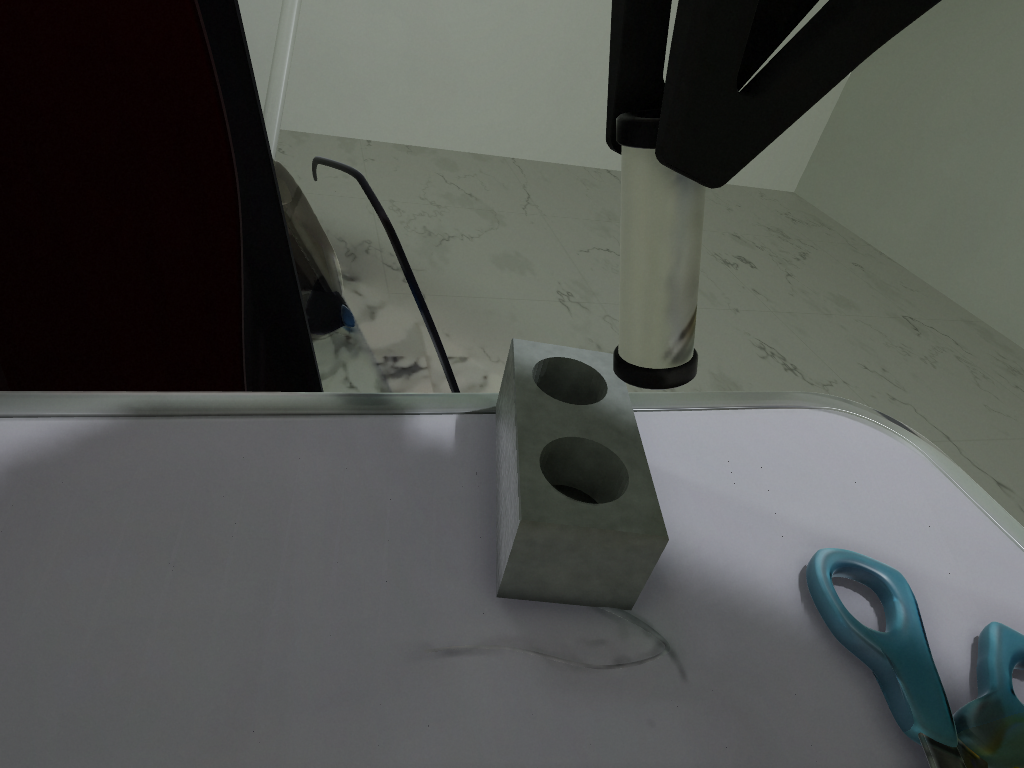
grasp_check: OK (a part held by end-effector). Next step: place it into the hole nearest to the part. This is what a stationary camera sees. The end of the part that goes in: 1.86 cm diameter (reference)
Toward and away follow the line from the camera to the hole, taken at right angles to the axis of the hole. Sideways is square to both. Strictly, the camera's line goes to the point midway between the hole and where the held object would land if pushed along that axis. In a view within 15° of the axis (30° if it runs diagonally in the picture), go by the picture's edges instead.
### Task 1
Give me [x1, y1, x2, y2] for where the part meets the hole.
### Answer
[370, 100, 930, 660]
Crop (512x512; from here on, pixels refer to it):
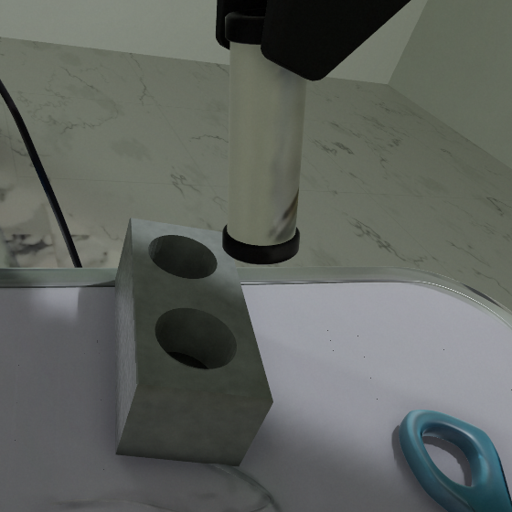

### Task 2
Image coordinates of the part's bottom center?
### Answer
[259, 247]

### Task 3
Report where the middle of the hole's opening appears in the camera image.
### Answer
[195, 336]

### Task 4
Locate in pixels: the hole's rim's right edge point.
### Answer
[236, 353]

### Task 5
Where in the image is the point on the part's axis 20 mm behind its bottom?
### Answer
[264, 171]

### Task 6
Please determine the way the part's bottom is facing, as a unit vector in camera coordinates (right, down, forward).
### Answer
[0.06, 0.87, 0.49]

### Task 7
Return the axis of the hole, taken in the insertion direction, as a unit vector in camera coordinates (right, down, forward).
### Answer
[-0.20, 0.78, 0.59]

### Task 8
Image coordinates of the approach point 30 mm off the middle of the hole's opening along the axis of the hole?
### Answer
[229, 247]

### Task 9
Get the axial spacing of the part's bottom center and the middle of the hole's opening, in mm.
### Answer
27.7

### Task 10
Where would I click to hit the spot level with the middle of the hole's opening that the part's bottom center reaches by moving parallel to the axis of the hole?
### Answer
[226, 327]

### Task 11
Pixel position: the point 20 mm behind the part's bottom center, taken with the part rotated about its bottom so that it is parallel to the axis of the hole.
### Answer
[288, 177]

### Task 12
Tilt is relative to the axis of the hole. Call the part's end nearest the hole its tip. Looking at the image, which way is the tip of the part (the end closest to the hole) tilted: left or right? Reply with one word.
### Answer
right

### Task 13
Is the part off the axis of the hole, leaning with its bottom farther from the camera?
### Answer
No

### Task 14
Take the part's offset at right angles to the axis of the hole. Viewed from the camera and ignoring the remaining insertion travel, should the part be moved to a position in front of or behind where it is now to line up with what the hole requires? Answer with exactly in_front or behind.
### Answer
in_front
